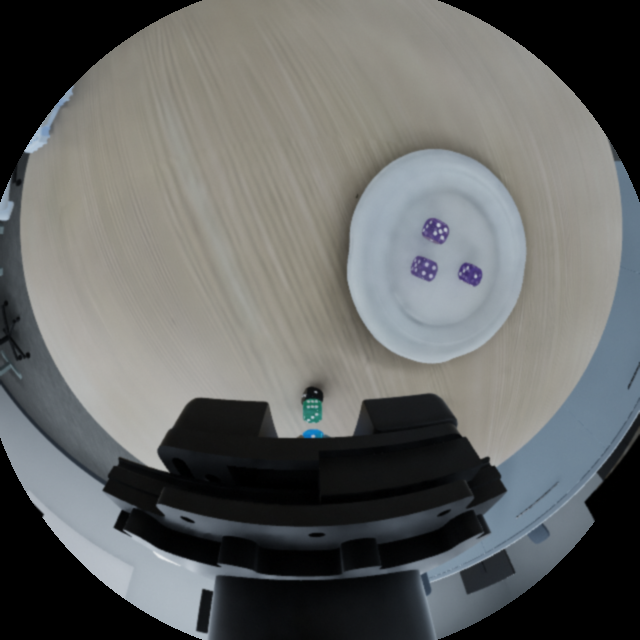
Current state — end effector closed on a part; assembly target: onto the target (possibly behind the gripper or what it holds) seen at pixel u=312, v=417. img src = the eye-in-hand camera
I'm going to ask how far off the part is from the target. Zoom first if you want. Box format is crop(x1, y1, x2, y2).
crop(260, 370, 360, 470)
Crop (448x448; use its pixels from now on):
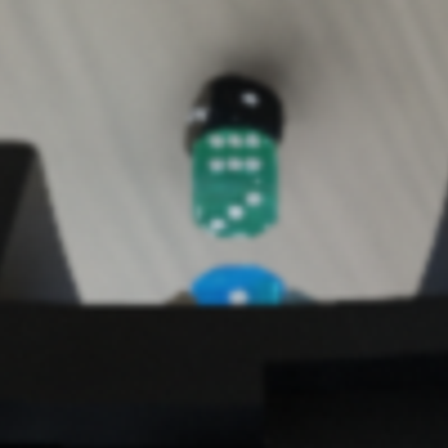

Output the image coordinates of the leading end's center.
(237, 291)

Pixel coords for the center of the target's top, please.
(235, 212)

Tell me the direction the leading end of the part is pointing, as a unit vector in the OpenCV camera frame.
[-0.04, -0.37, 0.93]

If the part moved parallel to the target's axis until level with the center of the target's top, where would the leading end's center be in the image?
(235, 226)

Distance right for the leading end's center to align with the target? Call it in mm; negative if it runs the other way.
0.1

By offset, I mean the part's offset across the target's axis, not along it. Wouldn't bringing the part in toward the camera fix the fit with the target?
Yes

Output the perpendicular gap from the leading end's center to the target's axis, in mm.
3.4
